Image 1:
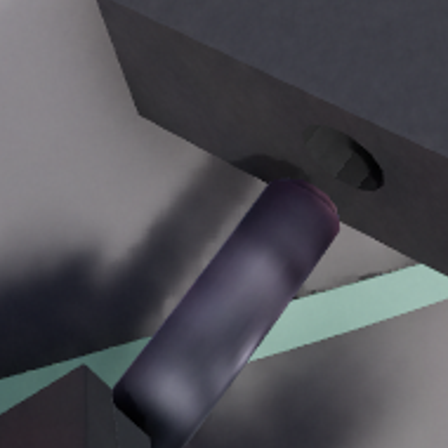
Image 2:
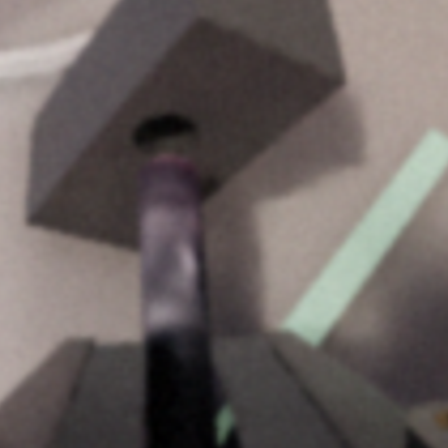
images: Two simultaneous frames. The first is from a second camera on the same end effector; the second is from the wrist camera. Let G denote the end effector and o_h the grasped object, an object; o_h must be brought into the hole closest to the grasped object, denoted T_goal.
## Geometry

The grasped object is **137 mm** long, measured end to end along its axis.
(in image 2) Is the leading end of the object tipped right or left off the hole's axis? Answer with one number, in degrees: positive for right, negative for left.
-1
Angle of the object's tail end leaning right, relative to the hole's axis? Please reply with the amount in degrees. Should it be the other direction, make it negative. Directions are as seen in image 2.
1
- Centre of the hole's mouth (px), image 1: (342, 158)
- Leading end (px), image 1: (311, 197)
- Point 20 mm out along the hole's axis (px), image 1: (254, 274)
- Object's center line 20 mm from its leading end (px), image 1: (221, 318)
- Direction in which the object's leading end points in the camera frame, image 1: [0.60, -0.65, 0.47]
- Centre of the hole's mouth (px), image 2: (167, 137)
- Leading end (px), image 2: (168, 167)
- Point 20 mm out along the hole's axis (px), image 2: (170, 227)
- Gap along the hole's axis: 7.1 mm
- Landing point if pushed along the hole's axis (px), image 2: (167, 137)
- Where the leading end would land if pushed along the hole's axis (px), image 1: (341, 158)
